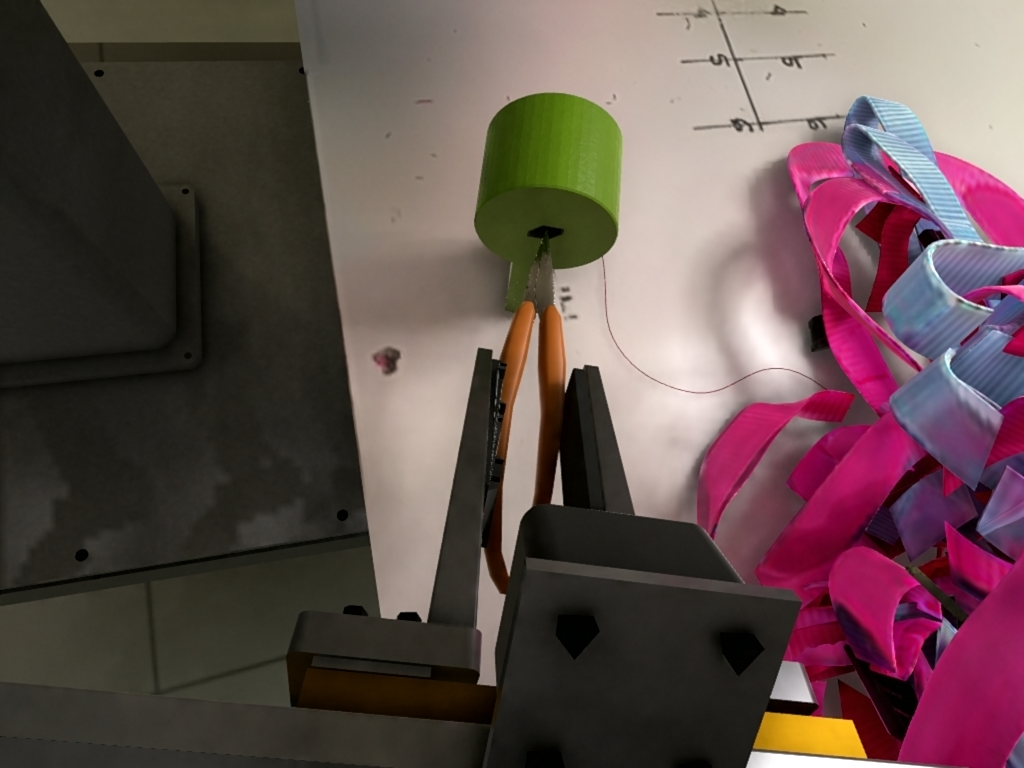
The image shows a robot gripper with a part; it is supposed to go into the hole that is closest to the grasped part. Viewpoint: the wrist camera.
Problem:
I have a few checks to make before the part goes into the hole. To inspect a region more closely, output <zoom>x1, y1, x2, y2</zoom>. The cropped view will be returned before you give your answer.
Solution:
<zoom>480, 180, 600, 300</zoom>
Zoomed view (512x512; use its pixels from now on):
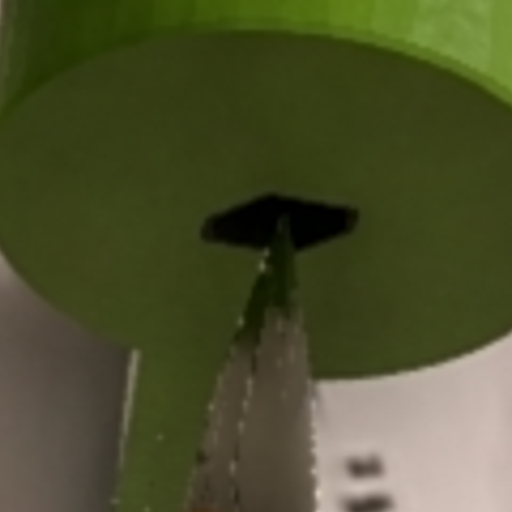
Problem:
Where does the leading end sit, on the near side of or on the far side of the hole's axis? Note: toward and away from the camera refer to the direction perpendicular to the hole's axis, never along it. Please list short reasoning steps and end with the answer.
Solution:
Leading end at [283, 211], hole at [279, 225]
Gap along the axis ≈ 1.0 mm
Pushed straight in, it lands at [284, 199]
Its miss has a component of 25.9 px to the near side
Scale that way ≈ 8.0 px/mm
Offset = 25.9 / 8.0 = 3.2 mm
=> near side
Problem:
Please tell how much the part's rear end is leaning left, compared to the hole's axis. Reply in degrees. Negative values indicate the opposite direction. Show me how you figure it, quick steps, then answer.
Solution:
Leading end at [283, 211]
20 mm back along its center line: [257, 460]
If it were straight, that would be at [259, 458]
The difference has a component of 1.2 px left
At about 14.51 px/mm, that's 1.2 / 14.51 = 0.1 mm
Its rear end leans asin(0.1 / 20) = 0° that way
=> 0
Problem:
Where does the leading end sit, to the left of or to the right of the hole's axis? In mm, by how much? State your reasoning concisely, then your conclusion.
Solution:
Leading end at [283, 211], hole at [279, 225]
Gap along the axis ≈ 1.0 mm
Pushed straight in, it lands at [284, 199]
Its miss has a component of 3.1 px right
Scale that way ≈ 13.86 px/mm
Offset = 3.1 / 13.86 = 0.2 mm
=> right, 0.2 mm
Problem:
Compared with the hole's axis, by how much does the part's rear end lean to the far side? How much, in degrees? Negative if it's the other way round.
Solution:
1
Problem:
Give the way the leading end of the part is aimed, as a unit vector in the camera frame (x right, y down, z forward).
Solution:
[0.11, -0.94, 0.32]
